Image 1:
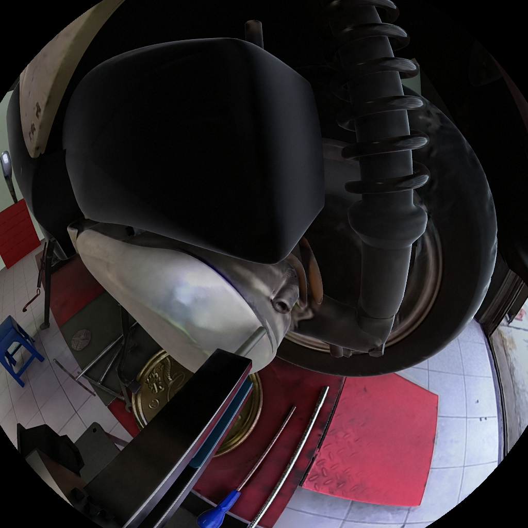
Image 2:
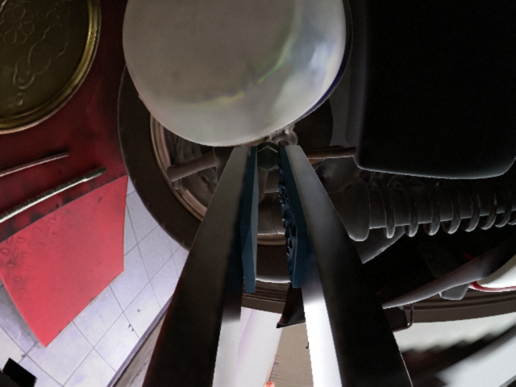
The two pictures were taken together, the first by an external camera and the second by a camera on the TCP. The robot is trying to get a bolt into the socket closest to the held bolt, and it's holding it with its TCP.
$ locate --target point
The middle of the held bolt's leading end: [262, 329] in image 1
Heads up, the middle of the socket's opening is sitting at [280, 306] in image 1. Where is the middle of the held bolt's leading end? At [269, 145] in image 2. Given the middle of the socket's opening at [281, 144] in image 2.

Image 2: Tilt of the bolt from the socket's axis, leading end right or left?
left
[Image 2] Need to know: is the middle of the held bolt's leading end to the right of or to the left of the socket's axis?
left
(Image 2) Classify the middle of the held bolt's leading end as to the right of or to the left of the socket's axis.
left
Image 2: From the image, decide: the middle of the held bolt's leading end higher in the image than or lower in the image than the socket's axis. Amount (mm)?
higher, 3 mm
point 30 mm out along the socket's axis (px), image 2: [272, 154]
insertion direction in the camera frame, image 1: [0.46, -0.51, 0.72]
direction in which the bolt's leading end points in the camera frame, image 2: [0.07, -0.33, 0.94]
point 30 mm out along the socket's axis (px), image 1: [260, 338]
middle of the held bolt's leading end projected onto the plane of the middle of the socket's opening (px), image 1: [276, 308]
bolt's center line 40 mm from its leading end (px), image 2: [267, 159]
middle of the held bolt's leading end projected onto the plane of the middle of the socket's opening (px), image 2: [276, 139]
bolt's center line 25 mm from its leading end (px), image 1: [240, 353]
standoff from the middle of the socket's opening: 21 mm
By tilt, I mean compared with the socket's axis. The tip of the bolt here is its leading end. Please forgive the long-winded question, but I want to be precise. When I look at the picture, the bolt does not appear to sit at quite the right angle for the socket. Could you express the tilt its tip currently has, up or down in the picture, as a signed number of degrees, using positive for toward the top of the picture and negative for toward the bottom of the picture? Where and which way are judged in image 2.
-2°
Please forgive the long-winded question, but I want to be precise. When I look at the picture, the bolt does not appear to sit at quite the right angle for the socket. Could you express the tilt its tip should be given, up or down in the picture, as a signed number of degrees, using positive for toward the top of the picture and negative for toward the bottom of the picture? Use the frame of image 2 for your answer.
+2°
